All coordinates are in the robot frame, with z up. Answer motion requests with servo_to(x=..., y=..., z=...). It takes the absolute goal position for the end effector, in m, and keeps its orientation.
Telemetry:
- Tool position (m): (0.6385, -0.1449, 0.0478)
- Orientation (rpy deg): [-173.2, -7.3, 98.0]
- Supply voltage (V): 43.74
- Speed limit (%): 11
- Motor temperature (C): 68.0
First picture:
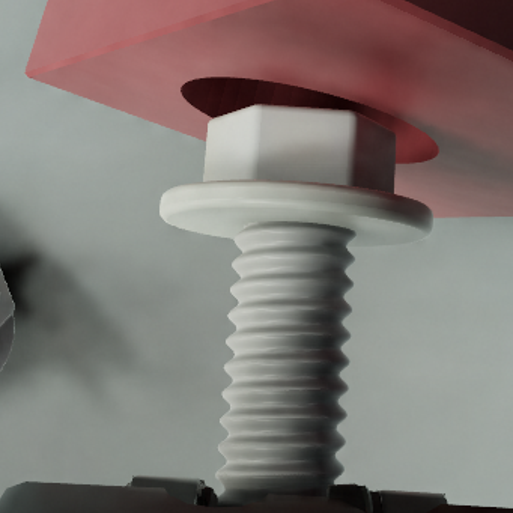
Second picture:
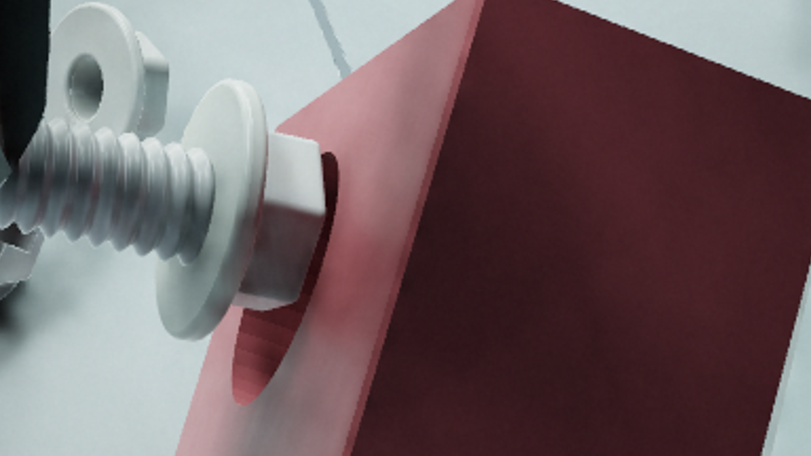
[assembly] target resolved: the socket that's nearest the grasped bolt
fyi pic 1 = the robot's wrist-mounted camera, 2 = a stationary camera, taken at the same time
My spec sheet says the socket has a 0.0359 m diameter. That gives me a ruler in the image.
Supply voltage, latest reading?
43.74 V
